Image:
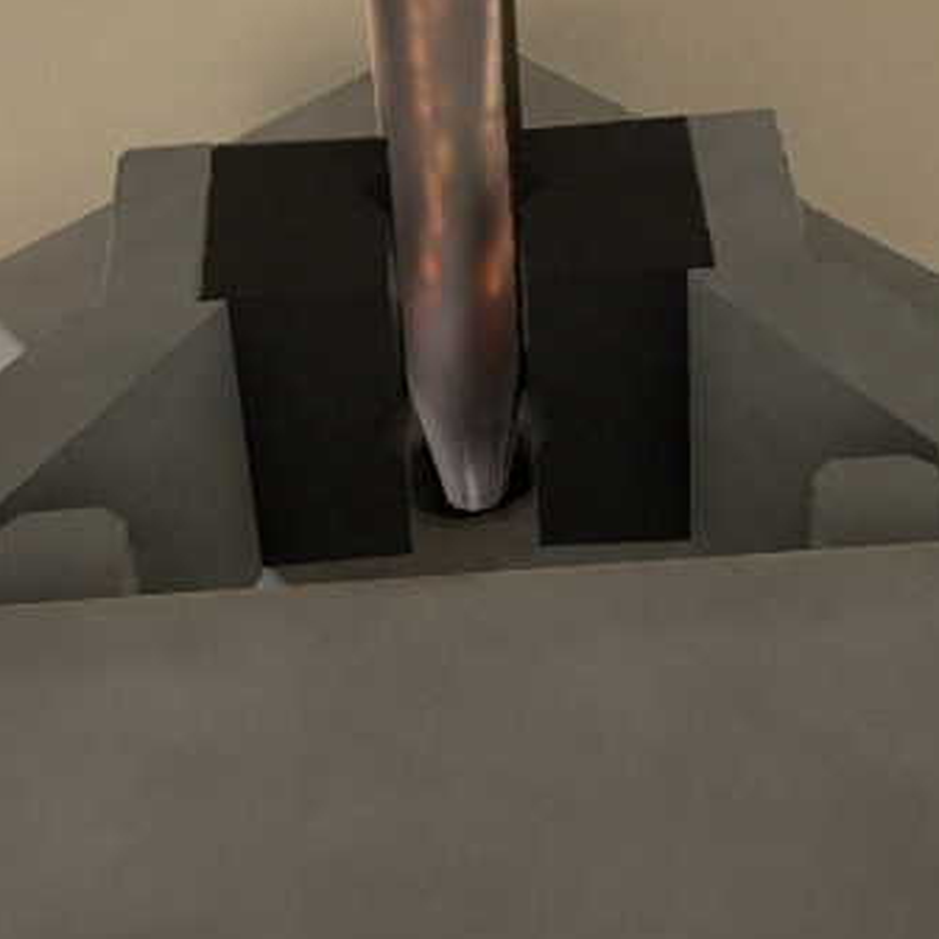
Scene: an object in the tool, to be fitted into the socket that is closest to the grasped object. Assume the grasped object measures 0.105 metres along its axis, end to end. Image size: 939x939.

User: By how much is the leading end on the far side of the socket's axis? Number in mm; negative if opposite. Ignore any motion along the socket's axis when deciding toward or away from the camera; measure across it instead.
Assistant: -9.7
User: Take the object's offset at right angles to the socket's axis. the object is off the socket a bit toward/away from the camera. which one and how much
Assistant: toward, 9.7 mm
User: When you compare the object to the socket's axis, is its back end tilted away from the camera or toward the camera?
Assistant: away
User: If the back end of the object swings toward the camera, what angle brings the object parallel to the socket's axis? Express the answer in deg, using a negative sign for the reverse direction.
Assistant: 3
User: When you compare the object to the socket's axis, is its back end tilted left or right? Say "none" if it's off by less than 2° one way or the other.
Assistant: right
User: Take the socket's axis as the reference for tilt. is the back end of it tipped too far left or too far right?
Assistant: right
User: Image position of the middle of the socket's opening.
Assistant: [470, 471]
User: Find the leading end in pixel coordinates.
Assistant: [476, 493]
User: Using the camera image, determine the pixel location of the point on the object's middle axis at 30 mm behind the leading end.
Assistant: [440, 26]
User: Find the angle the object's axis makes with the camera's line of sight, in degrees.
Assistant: 57°
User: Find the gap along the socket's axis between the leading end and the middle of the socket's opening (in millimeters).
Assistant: 5.4 mm
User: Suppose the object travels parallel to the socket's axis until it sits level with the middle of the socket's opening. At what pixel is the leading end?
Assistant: [495, 563]
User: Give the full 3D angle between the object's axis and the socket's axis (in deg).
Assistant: 10°
